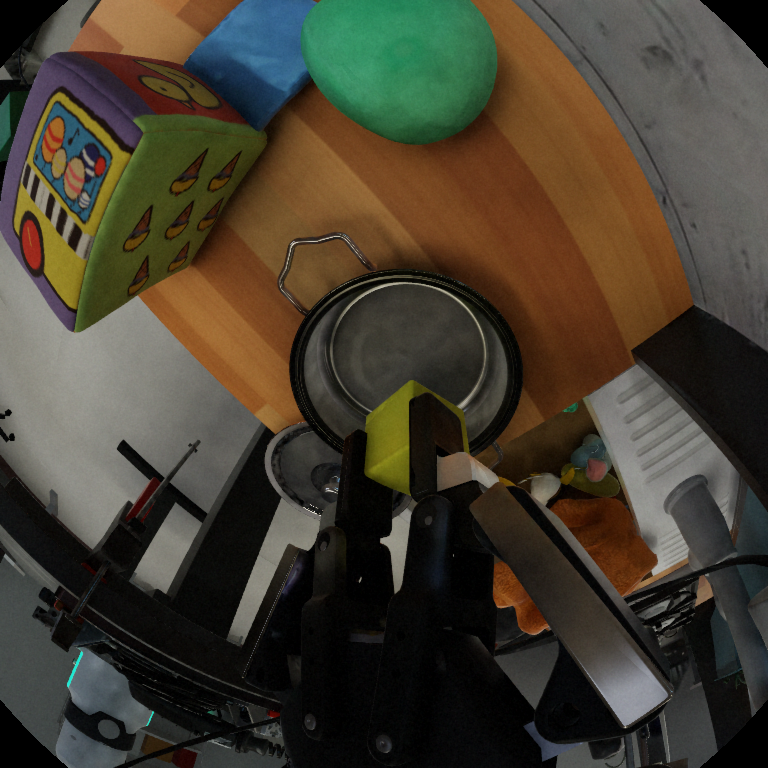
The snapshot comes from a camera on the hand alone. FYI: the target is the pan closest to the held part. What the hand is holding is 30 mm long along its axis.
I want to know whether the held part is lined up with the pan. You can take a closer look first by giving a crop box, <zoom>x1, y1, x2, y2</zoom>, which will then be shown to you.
<zoom>240, 170, 660, 590</zoom>
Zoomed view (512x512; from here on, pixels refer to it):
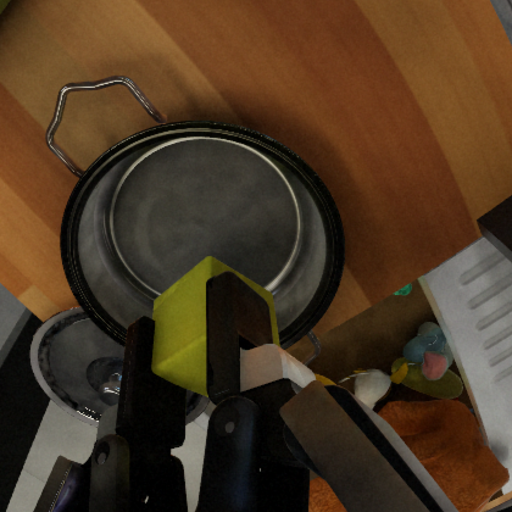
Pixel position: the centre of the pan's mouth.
[200, 267]
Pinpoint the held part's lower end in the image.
[213, 295]
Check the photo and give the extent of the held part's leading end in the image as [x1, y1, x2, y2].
[152, 251, 274, 330]
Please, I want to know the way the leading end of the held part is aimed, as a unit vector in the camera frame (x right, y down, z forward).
[0.04, -0.71, 0.70]
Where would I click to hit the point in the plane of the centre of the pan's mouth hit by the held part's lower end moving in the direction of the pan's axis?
[213, 283]
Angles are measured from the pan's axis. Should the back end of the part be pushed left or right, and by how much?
Left, 4.7°
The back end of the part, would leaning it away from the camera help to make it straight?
No
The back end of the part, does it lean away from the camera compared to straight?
Yes
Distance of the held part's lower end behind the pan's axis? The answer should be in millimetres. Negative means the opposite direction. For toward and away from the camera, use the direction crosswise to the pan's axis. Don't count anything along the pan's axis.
+6
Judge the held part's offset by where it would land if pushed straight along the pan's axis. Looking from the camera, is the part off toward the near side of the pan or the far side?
Far side
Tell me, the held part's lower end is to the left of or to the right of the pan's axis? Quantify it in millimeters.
5 mm right
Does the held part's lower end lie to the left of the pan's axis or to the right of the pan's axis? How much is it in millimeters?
5 mm right
